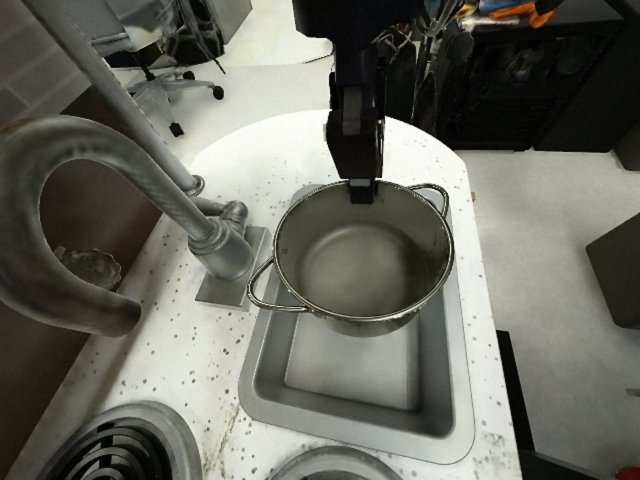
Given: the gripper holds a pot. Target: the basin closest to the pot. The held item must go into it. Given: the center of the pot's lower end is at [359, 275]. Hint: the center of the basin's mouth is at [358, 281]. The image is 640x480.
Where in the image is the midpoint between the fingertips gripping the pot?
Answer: [363, 197]
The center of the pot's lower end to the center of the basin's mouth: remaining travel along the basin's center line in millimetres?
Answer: Unclear from this far: roughly 6 to 32 mm. A closer look would help.
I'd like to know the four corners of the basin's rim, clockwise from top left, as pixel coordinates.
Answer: [303, 191], [436, 197], [456, 443], [248, 397]
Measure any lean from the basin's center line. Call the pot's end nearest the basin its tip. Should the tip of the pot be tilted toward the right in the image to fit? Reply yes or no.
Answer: no
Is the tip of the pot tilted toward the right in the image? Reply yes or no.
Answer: yes
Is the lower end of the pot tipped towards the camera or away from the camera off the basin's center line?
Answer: towards
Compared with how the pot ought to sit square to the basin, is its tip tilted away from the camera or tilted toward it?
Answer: Toward it
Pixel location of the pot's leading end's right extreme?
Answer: [418, 278]
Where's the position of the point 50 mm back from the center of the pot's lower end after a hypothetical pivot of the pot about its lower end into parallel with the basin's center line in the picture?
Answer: [360, 250]
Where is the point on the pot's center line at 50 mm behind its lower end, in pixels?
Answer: [358, 243]
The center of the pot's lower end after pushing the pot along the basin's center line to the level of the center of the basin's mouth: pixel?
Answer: [359, 282]
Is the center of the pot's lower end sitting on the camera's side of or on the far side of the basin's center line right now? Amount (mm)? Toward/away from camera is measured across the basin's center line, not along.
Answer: camera's side, 1.2 mm
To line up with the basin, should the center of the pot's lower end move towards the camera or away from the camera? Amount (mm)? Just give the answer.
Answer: away, 1.2 mm
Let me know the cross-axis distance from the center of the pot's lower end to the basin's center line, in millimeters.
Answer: 1.5 mm
